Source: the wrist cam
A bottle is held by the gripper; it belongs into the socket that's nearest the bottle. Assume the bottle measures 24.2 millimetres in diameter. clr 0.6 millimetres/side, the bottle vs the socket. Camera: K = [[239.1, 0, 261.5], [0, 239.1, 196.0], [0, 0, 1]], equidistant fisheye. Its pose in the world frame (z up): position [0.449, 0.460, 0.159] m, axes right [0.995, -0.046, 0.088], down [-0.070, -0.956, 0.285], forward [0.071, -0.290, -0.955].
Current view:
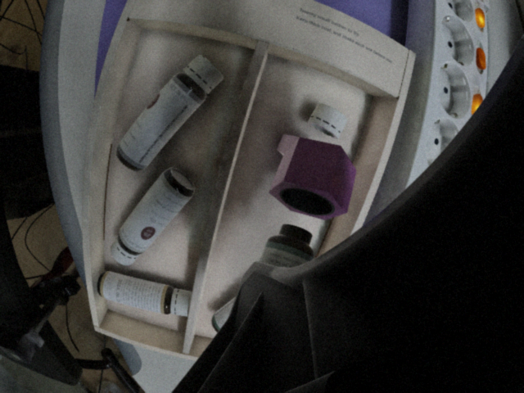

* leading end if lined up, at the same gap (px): [298, 228]
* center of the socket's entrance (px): [306, 202]
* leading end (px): [296, 231]
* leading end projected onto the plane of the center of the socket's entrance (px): [305, 206]
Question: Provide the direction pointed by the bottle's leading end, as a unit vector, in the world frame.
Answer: [0.45, 0.71, -0.54]
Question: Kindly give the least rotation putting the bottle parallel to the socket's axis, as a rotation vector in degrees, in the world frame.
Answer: [0, 0, 1]
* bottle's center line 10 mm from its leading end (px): [290, 250]
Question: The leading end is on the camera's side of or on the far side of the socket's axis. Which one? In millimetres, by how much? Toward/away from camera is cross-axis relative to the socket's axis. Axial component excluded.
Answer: 6 mm to the far side
